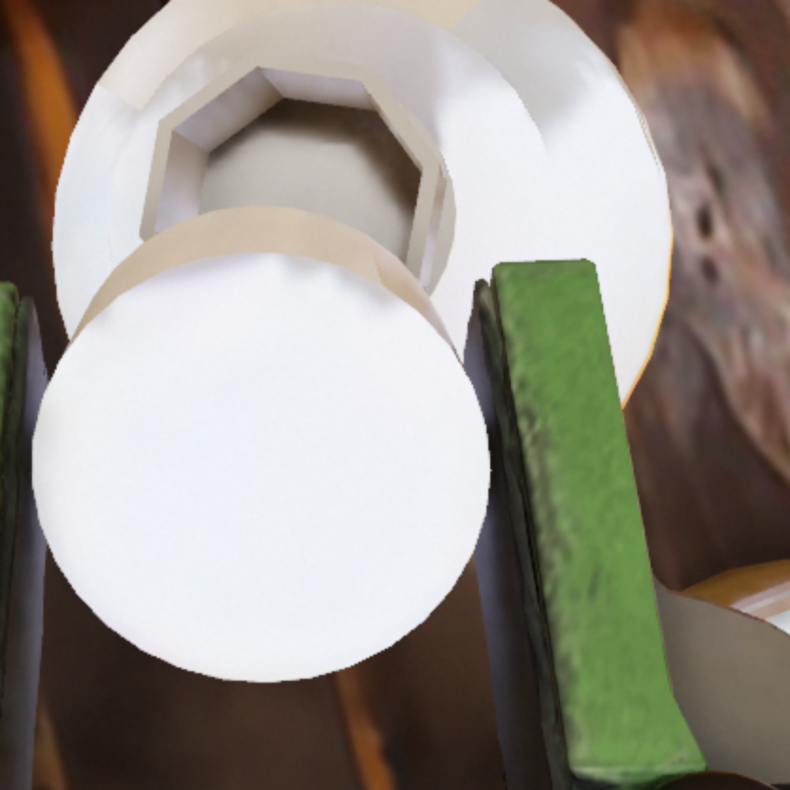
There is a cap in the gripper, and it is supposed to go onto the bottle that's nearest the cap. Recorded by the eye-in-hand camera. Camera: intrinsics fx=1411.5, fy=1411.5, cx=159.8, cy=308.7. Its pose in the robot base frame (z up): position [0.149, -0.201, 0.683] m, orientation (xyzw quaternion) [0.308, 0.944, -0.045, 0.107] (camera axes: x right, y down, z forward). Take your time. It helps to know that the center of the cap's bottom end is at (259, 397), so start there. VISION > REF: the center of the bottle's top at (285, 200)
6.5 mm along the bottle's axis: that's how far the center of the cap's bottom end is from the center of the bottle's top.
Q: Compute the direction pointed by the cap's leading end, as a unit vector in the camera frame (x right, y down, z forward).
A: [0.08, -0.25, 0.97]

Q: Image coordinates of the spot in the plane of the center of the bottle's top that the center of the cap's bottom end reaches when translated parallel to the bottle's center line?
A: (271, 394)

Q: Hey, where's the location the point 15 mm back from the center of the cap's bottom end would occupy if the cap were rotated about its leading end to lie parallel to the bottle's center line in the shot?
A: (227, 405)

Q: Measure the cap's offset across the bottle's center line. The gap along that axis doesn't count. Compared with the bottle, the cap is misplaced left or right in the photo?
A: Left

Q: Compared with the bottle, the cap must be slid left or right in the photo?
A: Right

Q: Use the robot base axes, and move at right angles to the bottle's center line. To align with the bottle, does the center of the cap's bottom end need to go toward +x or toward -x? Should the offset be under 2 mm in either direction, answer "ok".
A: -x

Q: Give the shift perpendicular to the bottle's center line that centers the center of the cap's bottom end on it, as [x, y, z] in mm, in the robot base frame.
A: [-11.2, -13.2, 0.0]

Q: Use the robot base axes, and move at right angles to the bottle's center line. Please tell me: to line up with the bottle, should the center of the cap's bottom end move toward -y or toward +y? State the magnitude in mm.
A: -y, 13.2 mm

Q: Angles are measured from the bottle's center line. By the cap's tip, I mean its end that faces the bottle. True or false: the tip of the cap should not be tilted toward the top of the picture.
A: True

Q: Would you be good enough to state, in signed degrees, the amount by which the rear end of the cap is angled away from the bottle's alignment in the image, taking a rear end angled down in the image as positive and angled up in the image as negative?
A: +15°

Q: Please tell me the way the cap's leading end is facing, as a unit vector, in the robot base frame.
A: [-0.04, -0.30, -0.95]

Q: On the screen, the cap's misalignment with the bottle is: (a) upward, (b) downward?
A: (b) downward

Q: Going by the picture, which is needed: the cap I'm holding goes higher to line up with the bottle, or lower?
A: higher

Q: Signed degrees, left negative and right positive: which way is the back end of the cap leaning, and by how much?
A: +8°
